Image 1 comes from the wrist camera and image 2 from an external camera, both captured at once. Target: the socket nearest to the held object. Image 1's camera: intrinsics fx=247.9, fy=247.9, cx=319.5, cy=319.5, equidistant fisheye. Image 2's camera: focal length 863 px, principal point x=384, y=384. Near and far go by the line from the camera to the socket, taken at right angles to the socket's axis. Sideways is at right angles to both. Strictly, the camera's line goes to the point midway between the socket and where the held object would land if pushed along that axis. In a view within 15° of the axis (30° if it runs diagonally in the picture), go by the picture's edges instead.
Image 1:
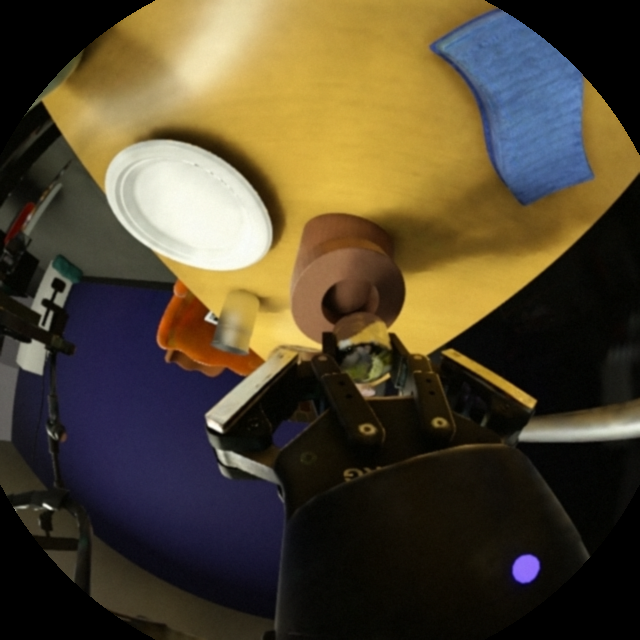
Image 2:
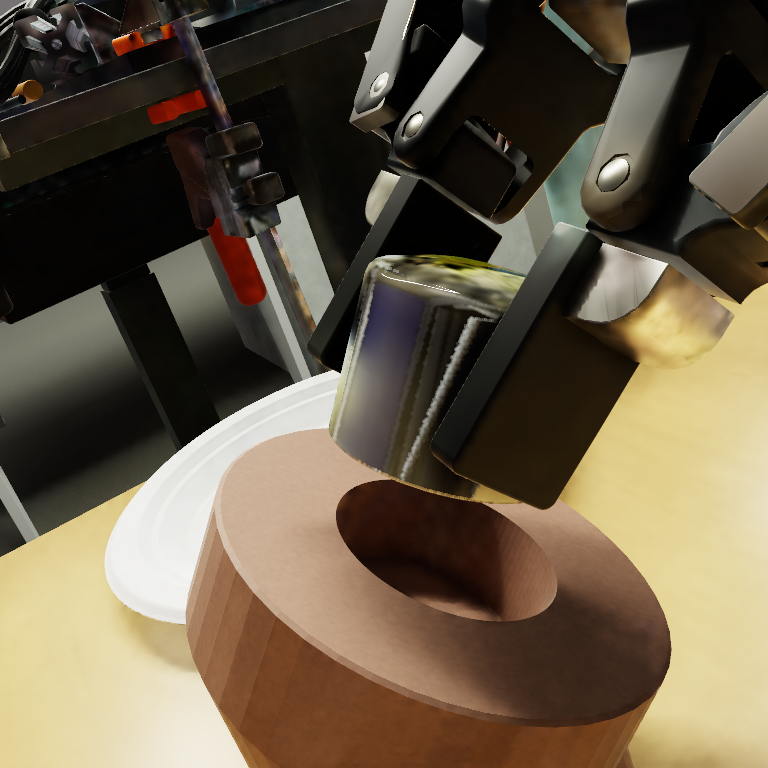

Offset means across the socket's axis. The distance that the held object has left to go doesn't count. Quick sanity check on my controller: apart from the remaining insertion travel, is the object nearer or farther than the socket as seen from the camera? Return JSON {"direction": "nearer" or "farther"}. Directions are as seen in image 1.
{"direction": "farther"}
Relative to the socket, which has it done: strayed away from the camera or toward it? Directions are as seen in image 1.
away
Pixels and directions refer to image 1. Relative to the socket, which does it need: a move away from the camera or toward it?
toward
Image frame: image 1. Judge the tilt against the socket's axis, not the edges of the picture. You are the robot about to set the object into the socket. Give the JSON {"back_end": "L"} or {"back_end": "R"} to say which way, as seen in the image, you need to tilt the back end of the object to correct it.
{"back_end": "R"}
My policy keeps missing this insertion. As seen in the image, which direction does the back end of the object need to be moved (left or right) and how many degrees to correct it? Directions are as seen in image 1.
Right, 8 degrees
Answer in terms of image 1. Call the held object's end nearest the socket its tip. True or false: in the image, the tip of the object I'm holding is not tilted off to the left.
True
